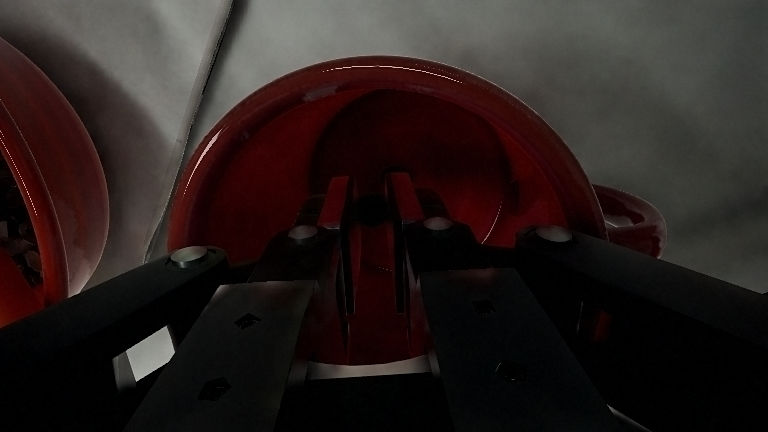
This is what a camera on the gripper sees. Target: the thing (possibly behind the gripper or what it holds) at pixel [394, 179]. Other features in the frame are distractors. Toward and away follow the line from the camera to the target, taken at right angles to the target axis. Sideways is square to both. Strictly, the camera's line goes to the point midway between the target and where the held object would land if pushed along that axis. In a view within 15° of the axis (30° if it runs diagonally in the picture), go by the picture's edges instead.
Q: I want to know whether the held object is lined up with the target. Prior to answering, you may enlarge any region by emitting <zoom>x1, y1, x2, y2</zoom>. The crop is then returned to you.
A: <zoom>340, 150, 440, 250</zoom>
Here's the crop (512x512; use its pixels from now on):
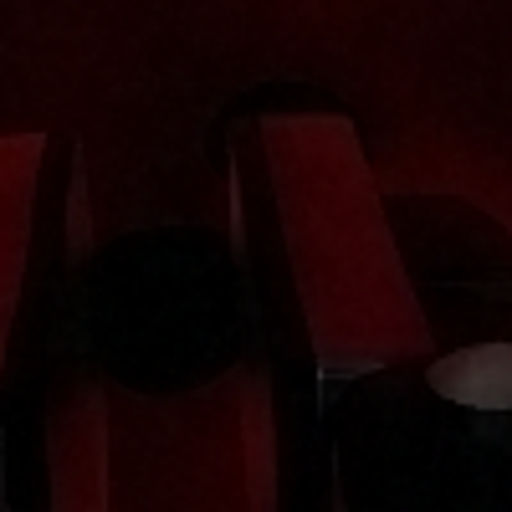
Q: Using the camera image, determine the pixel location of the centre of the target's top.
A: [279, 152]
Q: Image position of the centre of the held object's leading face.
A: [171, 298]
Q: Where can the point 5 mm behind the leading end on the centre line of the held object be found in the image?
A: [165, 313]
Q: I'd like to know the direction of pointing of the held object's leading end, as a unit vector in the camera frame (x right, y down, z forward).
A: [0.05, -0.18, 0.98]
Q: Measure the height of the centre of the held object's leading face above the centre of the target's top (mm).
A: 34.4 mm
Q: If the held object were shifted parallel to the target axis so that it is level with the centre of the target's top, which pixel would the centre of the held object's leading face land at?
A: [248, 142]
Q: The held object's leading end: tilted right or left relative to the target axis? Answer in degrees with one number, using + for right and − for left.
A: -1
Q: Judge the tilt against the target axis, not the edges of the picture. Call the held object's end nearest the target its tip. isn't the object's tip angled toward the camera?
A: no
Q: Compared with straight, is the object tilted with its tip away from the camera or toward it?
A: It's tilted with its tip away from the camera.
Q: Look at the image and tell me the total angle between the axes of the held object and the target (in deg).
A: 11°
